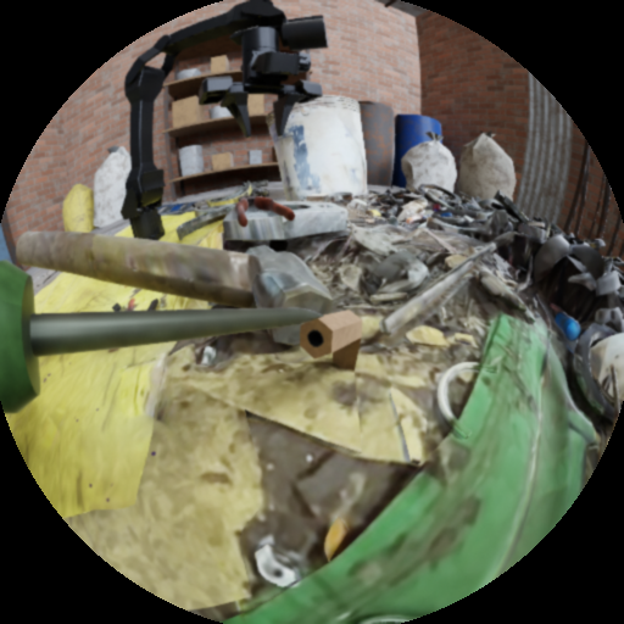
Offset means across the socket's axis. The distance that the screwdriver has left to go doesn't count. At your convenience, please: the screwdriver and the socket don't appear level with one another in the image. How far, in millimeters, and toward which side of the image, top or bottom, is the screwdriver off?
Toward the top, 7.9 mm
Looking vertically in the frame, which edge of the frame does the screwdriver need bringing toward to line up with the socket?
The bottom edge
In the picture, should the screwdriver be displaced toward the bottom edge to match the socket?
Yes
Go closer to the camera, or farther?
Farther.
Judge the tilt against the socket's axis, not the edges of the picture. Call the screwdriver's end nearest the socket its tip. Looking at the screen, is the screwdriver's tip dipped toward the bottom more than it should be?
Yes
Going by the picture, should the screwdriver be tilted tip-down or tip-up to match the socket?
tip-up
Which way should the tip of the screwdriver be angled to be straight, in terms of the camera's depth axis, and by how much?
Toward the camera, 8°
